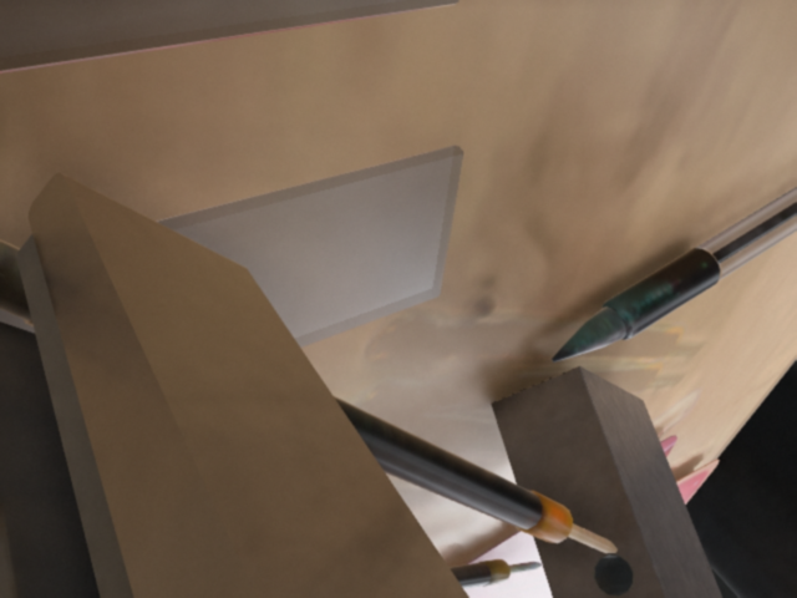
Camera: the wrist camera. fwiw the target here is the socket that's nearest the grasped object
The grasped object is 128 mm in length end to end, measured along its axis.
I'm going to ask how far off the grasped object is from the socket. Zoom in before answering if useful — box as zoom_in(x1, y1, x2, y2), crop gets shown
zoom_in(510, 418, 690, 598)
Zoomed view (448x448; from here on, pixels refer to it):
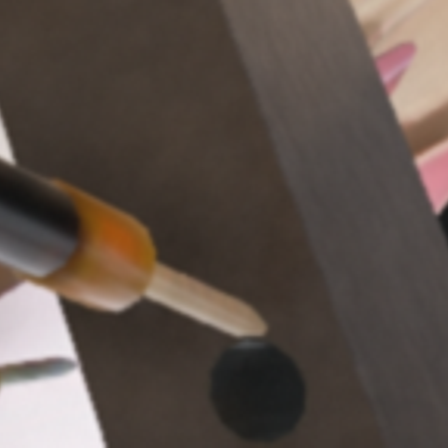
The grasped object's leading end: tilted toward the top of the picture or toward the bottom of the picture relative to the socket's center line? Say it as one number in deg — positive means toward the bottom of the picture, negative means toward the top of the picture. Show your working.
Leading end at (260, 328)
30 mm back along its center line: (39, 228)
If it were straight, that would be at (111, 336)
The difference has a component of 117.2 px toward the top of the picture
At about 17.84 px/mm, that's 117.2 / 17.84 = 6.6 mm
Its back end leans asin(6.6 / 30) = 13° that way, so its leading end points toward the bottom of the picture
So: 13
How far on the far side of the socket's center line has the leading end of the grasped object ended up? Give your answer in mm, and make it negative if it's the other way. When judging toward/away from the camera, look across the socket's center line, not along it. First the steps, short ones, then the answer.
Leading end at (260, 328), socket at (257, 391)
Gap along the axis ≈ 2.0 mm
Pushed straight in, it lands at (268, 327)
Its miss has a component of 21.9 px nearer to the camera
Scale that way ≈ 13.99 px/mm
Offset = 21.9 / 13.99 = 1.6 mm
So: -1.6
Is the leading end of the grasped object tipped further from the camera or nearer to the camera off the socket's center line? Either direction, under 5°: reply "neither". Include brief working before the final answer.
Leading end at (260, 328)
30 mm back along its center line: (39, 228)
If it were straight, that would be at (111, 336)
The difference has a component of 61.2 px further from the camera
At about 16.12 px/mm, that's 61.2 / 16.12 = 3.8 mm
Its back end leans asin(3.8 / 30) = 7° that way, so its leading end points nearer to the camera
So: Nearer
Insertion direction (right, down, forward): [0.50, 0.24, 0.83]
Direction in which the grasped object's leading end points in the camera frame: [0.62, 0.41, 0.67]
